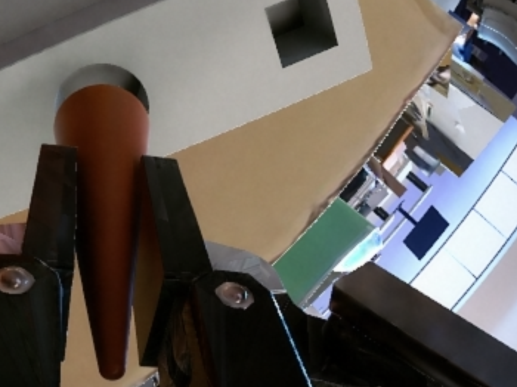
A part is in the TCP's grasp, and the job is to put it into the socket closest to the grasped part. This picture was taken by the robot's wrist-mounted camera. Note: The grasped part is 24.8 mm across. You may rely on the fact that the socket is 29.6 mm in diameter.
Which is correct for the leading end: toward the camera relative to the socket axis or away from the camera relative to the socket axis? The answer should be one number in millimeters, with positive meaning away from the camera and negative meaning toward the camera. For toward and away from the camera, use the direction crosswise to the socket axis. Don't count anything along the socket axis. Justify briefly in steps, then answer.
Leading end at (102, 129), socket at (101, 108)
Gap along the axis ≈ 26.7 mm
Pushed straight in, it lands at (100, 92)
Its miss has a component of 16.0 px toward the camera
Scale that way ≈ 3.01 px/mm
Offset = 16.0 / 3.01 = 5.3 mm
Final answer: -5.3
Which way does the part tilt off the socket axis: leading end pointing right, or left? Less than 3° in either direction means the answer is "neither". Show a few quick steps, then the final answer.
Leading end at (102, 129)
50 mm back along its center line: (107, 252)
If it were straight, that would be at (107, 256)
The difference has a component of 0.2 px right
At about 6.04 px/mm, that's 0.2 / 6.04 = 0.0 mm
Its rear end leans asin(0.0 / 50) = 0° that way
Final answer: neither
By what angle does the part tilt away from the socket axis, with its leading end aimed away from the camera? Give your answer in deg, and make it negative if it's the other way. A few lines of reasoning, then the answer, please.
Leading end at (102, 129)
50 mm back along its center line: (107, 252)
If it were straight, that would be at (107, 256)
The difference has a component of 3.8 px toward the camera
At about 4.57 px/mm, that's 3.8 / 4.57 = 0.8 mm
Its rear end leans asin(0.8 / 50) = 1° that way, so its leading end points away from the camera
Final answer: 1
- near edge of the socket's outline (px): (100, 63)
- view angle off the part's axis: 24°
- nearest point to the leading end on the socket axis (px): (103, 148)
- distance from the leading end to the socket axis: 5.3 mm
